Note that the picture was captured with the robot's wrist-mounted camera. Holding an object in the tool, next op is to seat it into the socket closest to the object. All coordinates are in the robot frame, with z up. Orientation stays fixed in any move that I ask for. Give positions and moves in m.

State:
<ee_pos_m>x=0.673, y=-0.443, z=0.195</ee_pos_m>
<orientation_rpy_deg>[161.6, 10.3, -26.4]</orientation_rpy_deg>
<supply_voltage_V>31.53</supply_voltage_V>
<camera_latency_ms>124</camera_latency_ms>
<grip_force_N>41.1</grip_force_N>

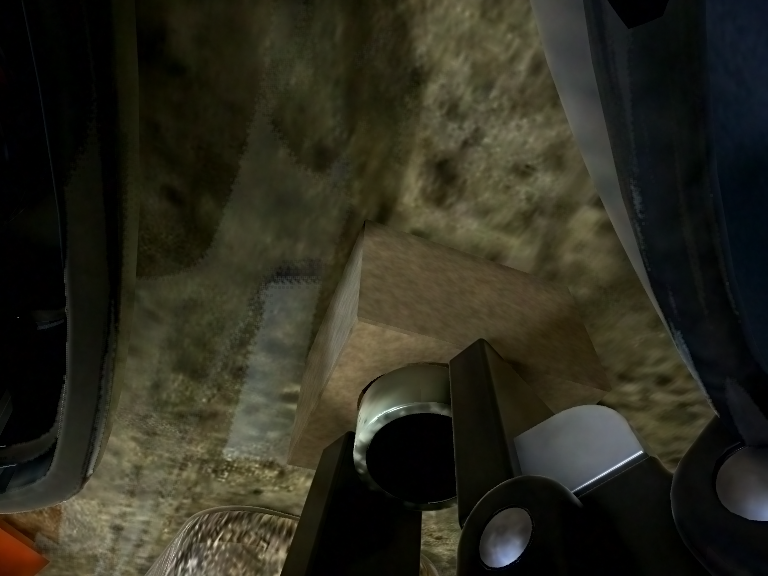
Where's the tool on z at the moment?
0.195

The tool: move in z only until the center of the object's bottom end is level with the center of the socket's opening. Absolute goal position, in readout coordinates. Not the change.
x=0.673, y=-0.443, z=0.190
